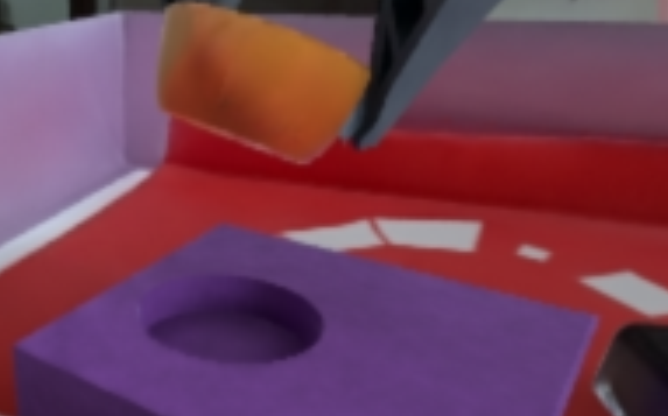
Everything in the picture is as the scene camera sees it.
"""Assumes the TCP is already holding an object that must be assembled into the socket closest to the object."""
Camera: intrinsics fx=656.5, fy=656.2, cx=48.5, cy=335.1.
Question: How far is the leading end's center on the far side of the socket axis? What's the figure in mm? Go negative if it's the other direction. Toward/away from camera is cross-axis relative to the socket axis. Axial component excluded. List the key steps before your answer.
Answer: Leading end at (230, 136), socket at (227, 313)
Gap along the axis ≈ 37.4 mm
Pushed straight in, it lands at (212, 310)
Its miss has a component of 1.9 px to the far side
Scale that way ≈ 2.21 px/mm
Offset = 1.9 / 2.21 = 0.9 mm
Answer: 0.9
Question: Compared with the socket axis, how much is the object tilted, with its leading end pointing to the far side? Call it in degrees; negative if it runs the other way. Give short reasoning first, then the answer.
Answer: If it were straight, the object would be seen about 76° from end-on
It's seen about 92° from end-on
Its rear end leans 92 - 76 = 16° to the far side, so its leading end points to the near side
Answer: -16
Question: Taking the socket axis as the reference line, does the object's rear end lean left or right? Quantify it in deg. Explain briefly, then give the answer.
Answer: Leading end at (230, 136)
10 mm back along its center line: (254, 82)
If it were straight, that would be at (236, 80)
The difference has a component of 18.0 px right
At about 5.71 px/mm, that's 18.0 / 5.71 = 3.2 mm
Its rear end leans asin(3.2 / 10) = 19° that way, so its leading end points left
Answer: Right, 19°
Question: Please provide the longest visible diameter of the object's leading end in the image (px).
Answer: 168 px
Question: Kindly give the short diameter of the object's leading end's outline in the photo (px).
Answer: 6 px
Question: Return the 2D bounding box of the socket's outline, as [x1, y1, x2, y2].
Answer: [136, 274, 323, 363]
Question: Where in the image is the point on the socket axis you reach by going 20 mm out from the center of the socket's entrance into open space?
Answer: (237, 226)
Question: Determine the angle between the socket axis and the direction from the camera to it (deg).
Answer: 61°
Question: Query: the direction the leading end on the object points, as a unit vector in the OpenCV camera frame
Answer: [-0.34, 0.88, 0.32]
